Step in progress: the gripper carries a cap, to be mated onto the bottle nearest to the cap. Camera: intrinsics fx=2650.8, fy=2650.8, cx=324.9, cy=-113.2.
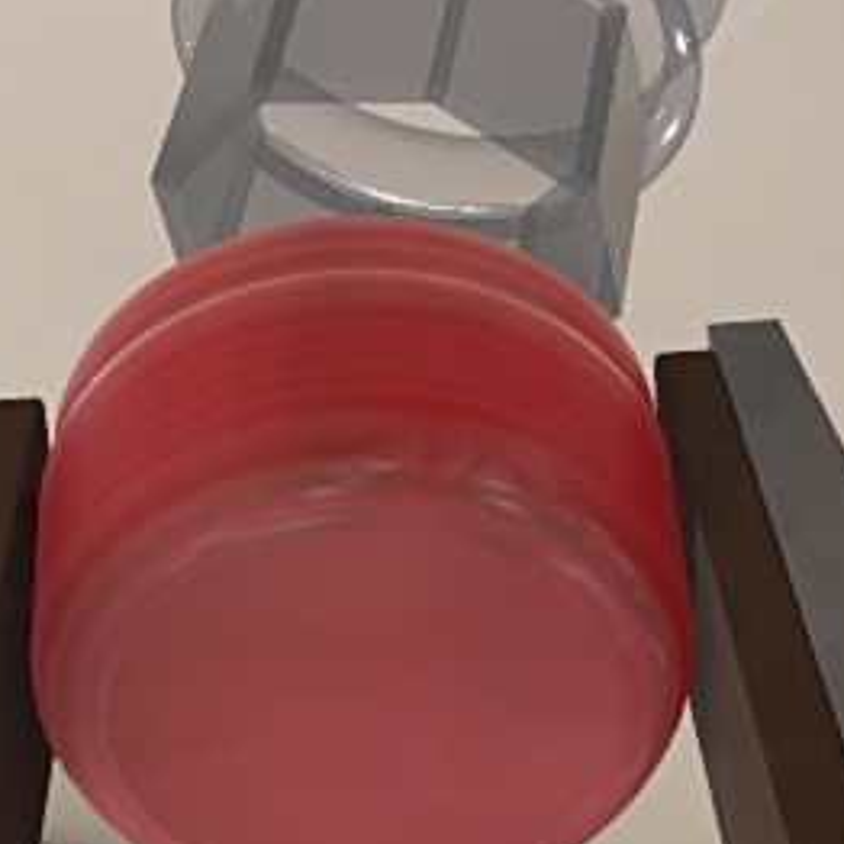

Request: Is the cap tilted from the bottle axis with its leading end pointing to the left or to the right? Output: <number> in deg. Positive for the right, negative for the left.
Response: -10
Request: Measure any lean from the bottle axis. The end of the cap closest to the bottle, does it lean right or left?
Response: It leans left.
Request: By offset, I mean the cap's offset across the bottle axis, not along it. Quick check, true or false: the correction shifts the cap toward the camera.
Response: True
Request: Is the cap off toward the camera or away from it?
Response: away
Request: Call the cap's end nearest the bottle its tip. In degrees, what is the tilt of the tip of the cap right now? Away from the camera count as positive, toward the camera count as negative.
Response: +13°
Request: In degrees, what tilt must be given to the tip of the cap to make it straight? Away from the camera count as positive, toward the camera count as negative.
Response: -13°
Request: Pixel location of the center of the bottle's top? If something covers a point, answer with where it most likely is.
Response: [385, 247]
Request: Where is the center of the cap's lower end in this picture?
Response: [355, 454]
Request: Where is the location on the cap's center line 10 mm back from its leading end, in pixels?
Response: [360, 591]
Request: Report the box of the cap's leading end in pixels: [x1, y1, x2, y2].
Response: [54, 211, 656, 670]
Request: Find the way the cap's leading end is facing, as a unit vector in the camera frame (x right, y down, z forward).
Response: [-0.01, -0.49, 0.87]
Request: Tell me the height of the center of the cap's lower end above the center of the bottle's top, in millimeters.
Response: 12.1 mm
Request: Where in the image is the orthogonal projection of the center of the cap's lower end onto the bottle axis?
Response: [343, 419]
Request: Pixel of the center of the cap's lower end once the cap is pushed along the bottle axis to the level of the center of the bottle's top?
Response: [396, 282]
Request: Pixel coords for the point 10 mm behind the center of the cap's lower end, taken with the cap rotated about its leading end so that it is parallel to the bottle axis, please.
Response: [318, 613]
